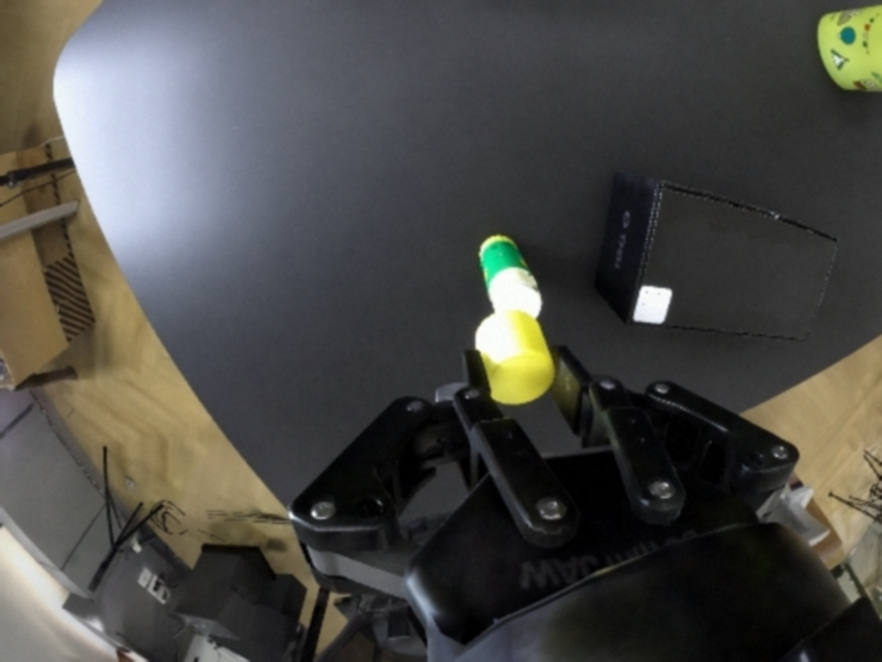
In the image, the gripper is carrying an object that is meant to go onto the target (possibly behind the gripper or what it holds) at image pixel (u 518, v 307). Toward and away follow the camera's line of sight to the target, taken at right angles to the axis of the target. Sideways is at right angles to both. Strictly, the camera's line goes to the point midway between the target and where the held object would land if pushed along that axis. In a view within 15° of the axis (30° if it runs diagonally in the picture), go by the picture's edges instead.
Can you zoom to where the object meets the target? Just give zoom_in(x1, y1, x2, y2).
zoom_in(410, 260, 590, 440)
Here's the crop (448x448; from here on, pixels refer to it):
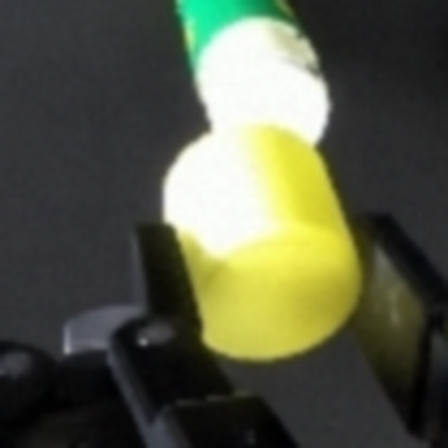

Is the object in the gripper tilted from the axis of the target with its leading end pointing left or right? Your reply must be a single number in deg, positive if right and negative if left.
-0.1
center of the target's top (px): (272, 117)
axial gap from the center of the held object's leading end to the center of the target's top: 35.5 mm
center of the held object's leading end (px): (245, 192)
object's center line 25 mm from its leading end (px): (269, 282)
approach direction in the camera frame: [0.03, -0.44, 0.90]
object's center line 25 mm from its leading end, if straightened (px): (263, 262)
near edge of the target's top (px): (256, 65)

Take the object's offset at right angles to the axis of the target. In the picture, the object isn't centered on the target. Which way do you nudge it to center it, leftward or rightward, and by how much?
Rightward, 9.5 mm

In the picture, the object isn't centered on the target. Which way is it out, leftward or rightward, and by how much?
Leftward, 9.5 mm

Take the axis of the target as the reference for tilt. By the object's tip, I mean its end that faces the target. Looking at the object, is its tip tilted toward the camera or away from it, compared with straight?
toward
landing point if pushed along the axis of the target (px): (226, 117)
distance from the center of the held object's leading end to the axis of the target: 10.0 mm
